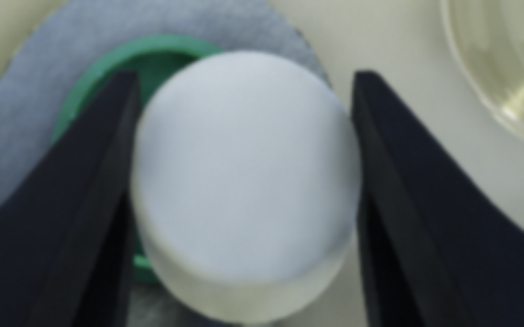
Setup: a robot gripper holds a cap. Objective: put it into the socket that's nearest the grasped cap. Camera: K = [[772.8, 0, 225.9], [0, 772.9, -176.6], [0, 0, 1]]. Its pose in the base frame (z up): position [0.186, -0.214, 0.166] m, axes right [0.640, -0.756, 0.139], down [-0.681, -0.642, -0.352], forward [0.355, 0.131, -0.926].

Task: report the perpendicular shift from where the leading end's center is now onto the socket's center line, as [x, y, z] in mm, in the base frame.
[-2.3, 11.3, 0.0]

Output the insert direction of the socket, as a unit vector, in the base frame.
[0.00, 0.00, -1.00]

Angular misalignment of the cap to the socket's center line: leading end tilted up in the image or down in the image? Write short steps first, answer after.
Leading end at (245, 198)
10 mm back along its center line: (244, 169)
If it were straight, that would be at (257, 206)
The difference has a component of 36.0 px up in the image
At about 8.45 px/mm, that's 36.0 / 8.45 = 4.3 mm
Its rear end leans asin(4.3 / 10) = 25° that way, so its leading end points down in the image
So: Down

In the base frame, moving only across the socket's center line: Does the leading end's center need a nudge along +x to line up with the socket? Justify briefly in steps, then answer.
Move right ≈ -10.1 mm, along [0.65, -0.76, 0.00]
Move down in the image ≈ -5.5 mm, along [-0.76, -0.65, 0.00]
x: -10.1 × 0.65 + -5.5 × -0.76 = -2.4 mm
So: No

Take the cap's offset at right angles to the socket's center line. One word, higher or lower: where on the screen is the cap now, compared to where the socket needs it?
lower

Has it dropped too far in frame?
Yes

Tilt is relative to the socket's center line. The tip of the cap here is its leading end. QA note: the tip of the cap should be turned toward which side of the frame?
Left
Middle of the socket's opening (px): (166, 152)
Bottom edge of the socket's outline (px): (163, 268)
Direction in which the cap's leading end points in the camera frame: [0.03, 0.72, 0.69]
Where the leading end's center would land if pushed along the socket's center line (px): (228, 189)
